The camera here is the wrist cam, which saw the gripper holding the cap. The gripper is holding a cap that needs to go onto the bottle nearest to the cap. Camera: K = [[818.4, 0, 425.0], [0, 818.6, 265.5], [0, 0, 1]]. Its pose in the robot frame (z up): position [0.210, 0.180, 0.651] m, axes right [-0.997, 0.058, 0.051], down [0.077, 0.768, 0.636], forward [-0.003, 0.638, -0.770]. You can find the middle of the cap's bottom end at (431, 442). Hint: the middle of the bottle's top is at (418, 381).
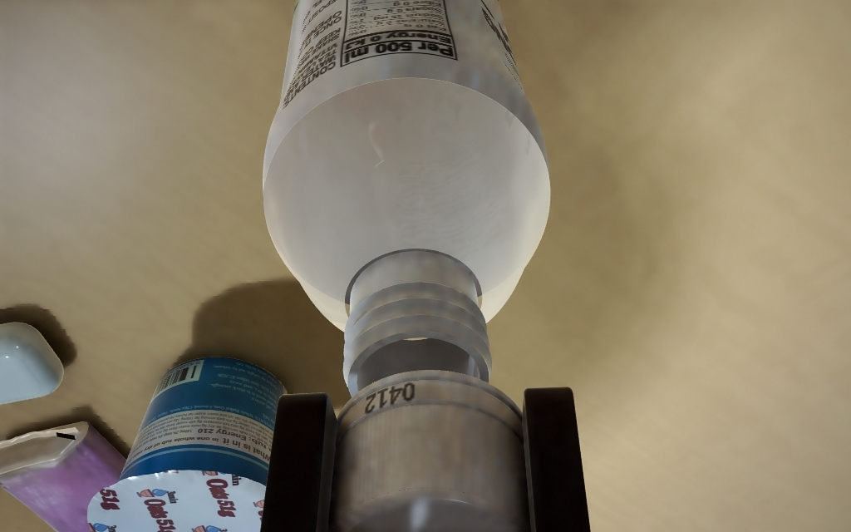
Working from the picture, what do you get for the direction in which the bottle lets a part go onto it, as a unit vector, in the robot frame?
[0.00, 0.00, -1.00]
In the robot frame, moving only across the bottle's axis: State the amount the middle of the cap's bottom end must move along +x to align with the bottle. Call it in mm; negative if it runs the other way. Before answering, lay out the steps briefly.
Move right ≈ -1.5 mm, along [-1.00, 0.02, 0.00]
Move to the far side ≈ -0.1 mm, along [0.02, 1.00, 0.00]
x: -1.5 × -1.0 + -0.1 × 0.02 = 1.5 mm
=> 1.5
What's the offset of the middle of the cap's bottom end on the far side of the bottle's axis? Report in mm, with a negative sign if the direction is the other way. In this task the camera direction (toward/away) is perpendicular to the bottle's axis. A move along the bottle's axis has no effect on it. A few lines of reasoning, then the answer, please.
Leading end at (431, 442), bottle at (418, 381)
Gap along the axis ≈ 13.3 mm
Pushed straight on, it lands at (427, 381)
Its miss has a component of 0.6 px to the far side
Scale that way ≈ 3.85 px/mm
Offset = 0.6 / 3.85 = 0.2 mm
=> 0.2
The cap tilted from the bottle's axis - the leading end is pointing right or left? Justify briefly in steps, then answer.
Leading end at (431, 442)
10 mm back along its center line: (430, 490)
If it were straight, that would be at (435, 493)
The difference has a component of 4.3 px left
At about 6.46 px/mm, that's 4.3 / 6.46 = 0.7 mm
Its back end leans asin(0.7 / 10) = 4° that way, so its leading end points right
=> right
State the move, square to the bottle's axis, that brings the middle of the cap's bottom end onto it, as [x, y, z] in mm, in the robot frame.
[1.5, -0.2, 0.0]
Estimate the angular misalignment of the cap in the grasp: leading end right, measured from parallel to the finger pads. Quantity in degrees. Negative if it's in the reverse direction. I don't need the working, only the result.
0
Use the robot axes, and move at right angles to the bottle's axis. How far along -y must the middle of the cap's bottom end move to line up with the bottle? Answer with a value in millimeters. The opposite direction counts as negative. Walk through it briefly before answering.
Move right ≈ -1.5 mm, along [-1.00, 0.02, 0.00]
Move to the far side ≈ -0.1 mm, along [0.02, 1.00, 0.00]
y: -1.5 × 0.02 + -0.1 × 1.0 = -0.1 mm
=> 0.1
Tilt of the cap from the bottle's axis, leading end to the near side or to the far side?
far side
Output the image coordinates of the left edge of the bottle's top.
(347, 386)
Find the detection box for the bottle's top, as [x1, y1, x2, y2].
[348, 331, 488, 427]
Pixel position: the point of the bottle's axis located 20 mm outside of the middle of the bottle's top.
(424, 476)
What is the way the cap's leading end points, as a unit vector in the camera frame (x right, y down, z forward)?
[0.02, -0.57, 0.82]
